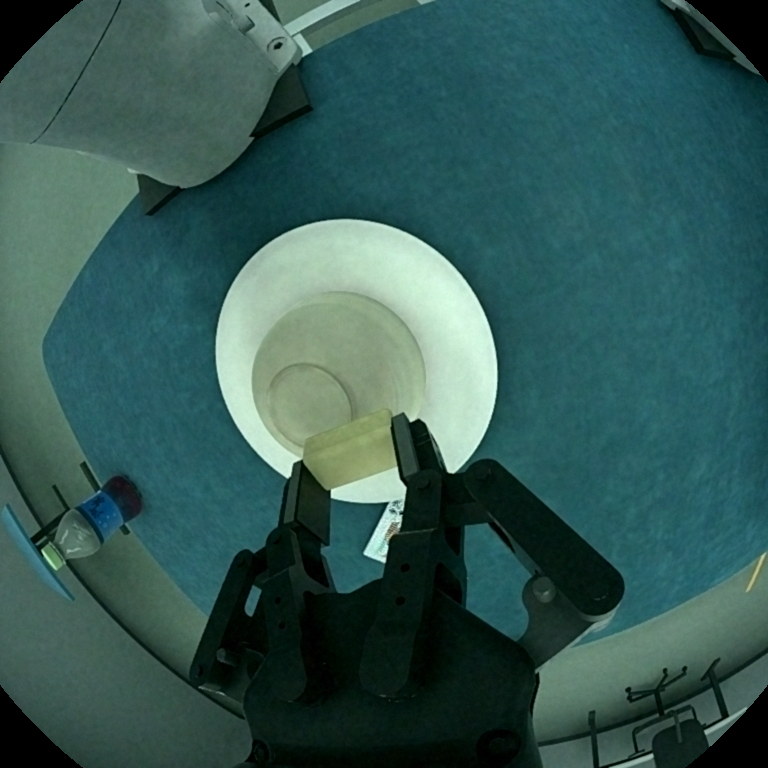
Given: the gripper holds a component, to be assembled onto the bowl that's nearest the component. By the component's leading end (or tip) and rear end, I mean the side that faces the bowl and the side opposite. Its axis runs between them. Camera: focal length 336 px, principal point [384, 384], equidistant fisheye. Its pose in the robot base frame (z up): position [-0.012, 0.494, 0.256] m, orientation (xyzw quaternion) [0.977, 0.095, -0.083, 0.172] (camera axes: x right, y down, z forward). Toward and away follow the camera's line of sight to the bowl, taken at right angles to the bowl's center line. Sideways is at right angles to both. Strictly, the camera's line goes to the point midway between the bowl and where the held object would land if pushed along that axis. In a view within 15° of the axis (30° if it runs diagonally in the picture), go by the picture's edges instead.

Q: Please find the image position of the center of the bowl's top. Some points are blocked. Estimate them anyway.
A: [307, 409]
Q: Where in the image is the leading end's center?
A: [354, 439]
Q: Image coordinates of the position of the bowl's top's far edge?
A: [286, 439]
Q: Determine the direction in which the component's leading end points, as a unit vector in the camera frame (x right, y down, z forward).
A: [-0.13, -0.56, 0.82]
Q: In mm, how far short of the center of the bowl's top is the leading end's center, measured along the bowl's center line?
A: 18.8 mm
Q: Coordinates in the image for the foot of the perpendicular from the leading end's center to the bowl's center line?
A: [292, 424]
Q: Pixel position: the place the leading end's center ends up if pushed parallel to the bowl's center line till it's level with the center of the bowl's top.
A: [364, 422]
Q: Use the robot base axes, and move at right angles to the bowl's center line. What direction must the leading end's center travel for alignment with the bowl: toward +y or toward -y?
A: -y
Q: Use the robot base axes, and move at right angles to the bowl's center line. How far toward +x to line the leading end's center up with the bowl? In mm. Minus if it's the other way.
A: -31.6
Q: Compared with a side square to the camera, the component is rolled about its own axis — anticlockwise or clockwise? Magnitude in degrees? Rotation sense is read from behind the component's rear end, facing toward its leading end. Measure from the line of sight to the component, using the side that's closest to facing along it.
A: Anticlockwise, 21°
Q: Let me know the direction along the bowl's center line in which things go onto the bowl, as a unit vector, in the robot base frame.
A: [0.00, 0.00, -1.00]
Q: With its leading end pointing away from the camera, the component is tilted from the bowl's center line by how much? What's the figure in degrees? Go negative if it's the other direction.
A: -1
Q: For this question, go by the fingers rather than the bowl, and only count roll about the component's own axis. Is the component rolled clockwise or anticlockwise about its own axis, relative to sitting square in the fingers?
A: Clockwise
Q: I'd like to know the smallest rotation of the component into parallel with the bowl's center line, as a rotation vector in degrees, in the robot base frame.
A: [-12, -21, 0]
